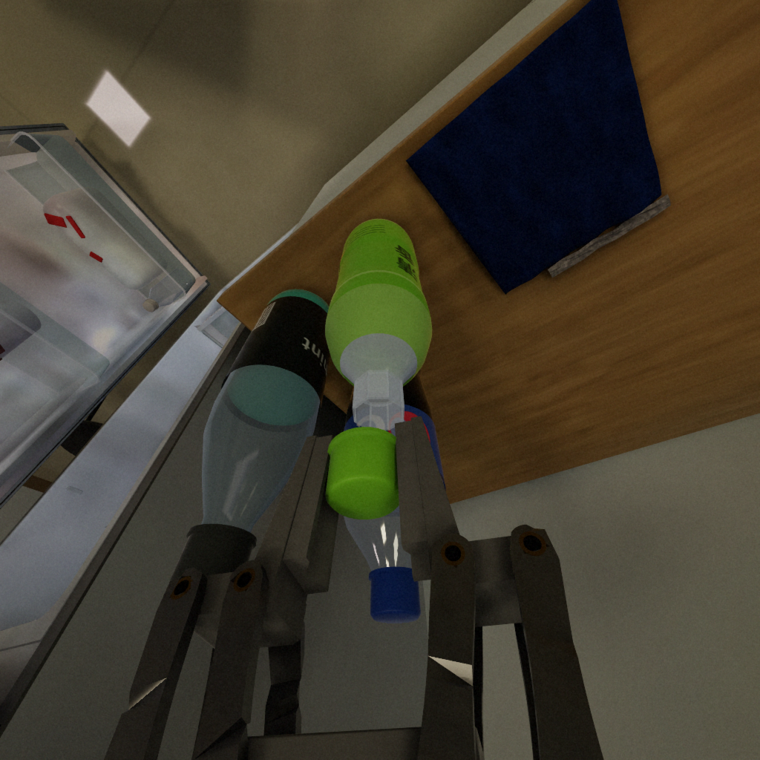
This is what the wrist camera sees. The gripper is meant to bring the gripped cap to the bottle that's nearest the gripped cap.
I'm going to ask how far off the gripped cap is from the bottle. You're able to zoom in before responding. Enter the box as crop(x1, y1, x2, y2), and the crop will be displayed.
crop(270, 380, 450, 560)
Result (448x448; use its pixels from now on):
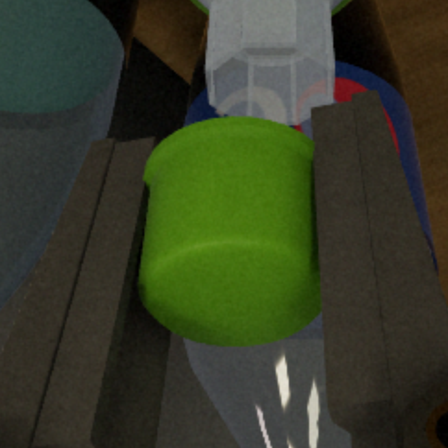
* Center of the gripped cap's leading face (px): (238, 182)
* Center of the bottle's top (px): (270, 86)
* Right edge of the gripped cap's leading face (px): (331, 181)
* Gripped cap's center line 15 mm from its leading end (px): (236, 256)
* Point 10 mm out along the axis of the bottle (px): (270, 127)
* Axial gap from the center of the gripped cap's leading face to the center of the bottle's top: 22.0 mm
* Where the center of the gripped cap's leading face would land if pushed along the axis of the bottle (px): (241, 87)
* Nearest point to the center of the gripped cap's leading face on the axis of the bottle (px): (270, 181)
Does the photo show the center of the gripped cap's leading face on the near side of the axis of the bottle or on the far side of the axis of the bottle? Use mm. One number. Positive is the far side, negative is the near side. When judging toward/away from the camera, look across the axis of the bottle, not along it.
0.3
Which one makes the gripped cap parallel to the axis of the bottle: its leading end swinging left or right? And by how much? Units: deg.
1.1 deg right
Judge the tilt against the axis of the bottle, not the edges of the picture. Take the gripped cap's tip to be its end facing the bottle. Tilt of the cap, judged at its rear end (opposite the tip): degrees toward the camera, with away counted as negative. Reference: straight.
5.0°
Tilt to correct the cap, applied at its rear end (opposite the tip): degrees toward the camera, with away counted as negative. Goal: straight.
-5.0°
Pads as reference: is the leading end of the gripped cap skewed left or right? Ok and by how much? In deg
0.1 deg left
